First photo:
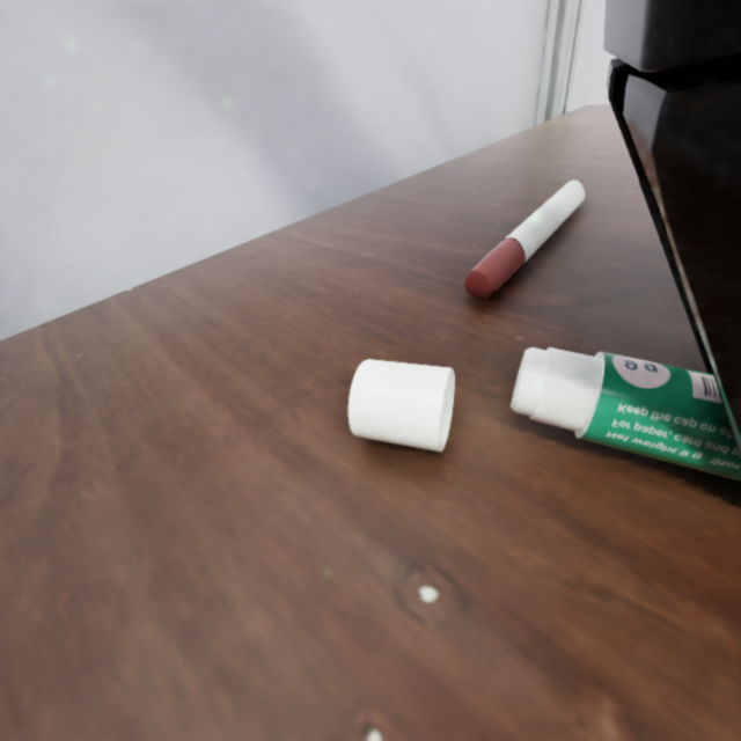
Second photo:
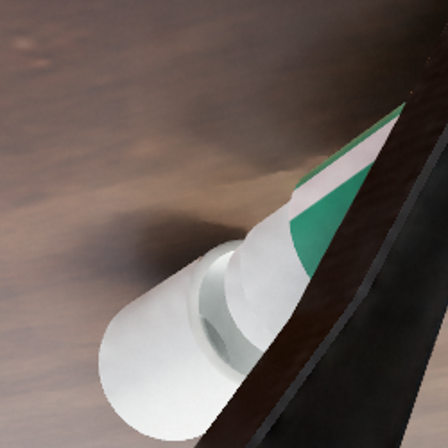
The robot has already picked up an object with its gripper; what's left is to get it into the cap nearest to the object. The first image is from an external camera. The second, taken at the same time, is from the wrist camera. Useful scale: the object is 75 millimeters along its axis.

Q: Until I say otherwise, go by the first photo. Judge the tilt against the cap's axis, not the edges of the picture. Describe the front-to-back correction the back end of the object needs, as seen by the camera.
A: Leaning toward the camera
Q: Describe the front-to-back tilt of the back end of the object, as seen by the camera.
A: Leaning away from the camera
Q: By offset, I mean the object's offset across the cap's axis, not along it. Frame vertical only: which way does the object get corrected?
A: Toward the bottom
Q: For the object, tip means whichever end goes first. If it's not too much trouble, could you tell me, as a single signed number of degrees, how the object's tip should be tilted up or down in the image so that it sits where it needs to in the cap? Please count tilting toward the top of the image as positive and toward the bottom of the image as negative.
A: -7°
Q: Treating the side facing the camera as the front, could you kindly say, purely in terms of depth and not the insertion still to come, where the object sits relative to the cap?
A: Behind it
